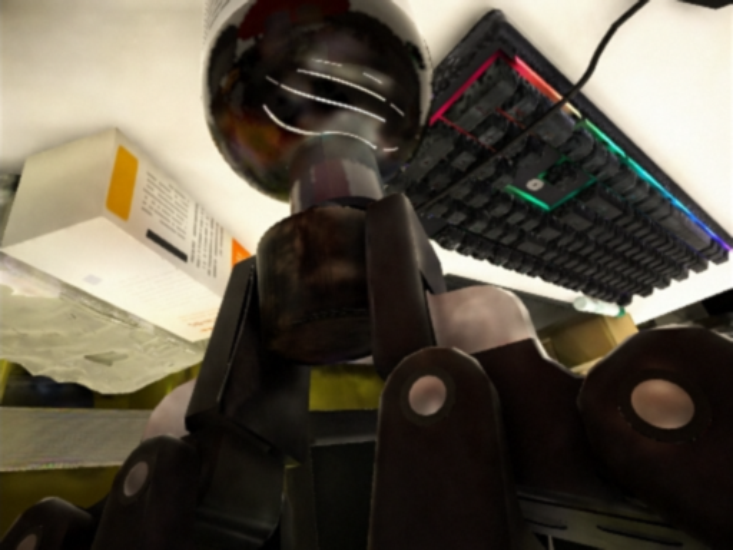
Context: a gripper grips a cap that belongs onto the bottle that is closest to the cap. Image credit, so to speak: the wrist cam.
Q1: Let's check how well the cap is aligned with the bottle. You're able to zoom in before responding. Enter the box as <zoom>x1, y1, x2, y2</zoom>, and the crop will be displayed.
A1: <zoom>200, 130, 440, 370</zoom>
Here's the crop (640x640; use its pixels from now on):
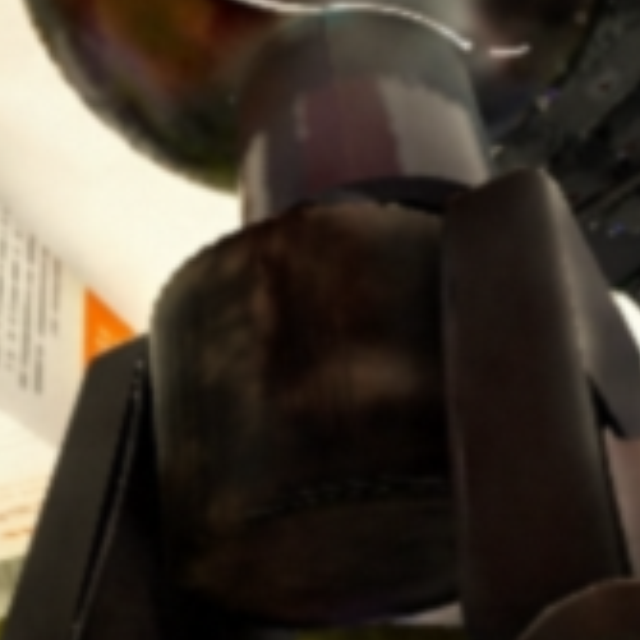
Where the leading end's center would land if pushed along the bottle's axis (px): (323, 253)
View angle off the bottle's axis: 55 degrees

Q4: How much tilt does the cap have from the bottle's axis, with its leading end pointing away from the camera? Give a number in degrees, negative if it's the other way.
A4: +1
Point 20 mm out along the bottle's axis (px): (421, 492)
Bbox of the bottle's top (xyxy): [244, 174, 517, 339]

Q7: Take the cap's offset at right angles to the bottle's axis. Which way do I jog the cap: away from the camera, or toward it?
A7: away
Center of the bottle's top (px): (382, 266)
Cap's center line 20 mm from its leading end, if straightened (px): (368, 566)
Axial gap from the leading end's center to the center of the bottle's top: 6 mm
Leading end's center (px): (332, 316)
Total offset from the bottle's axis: 5 mm
